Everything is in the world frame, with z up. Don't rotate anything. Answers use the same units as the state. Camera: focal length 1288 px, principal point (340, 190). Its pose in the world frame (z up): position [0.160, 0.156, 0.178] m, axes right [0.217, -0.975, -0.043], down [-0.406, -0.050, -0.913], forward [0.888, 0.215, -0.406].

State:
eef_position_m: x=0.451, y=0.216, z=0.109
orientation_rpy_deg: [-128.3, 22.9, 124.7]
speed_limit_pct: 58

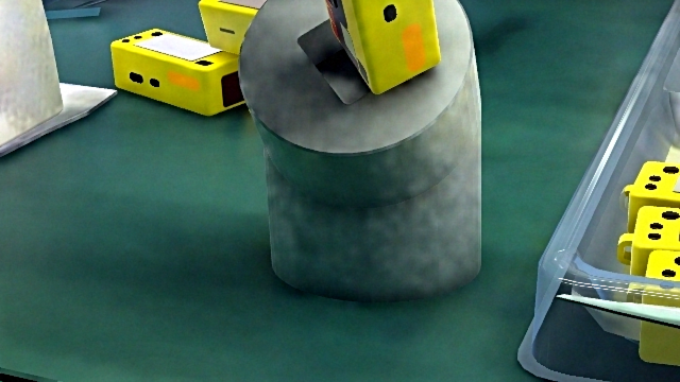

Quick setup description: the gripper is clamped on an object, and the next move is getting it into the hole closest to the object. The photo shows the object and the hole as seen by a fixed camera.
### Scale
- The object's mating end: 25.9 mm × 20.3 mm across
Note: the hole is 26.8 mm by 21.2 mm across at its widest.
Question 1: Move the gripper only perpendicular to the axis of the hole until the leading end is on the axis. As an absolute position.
x=0.451, y=0.225, z=0.109

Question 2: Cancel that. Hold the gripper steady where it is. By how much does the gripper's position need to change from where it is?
x=0.000, y=0.000, z=0.000
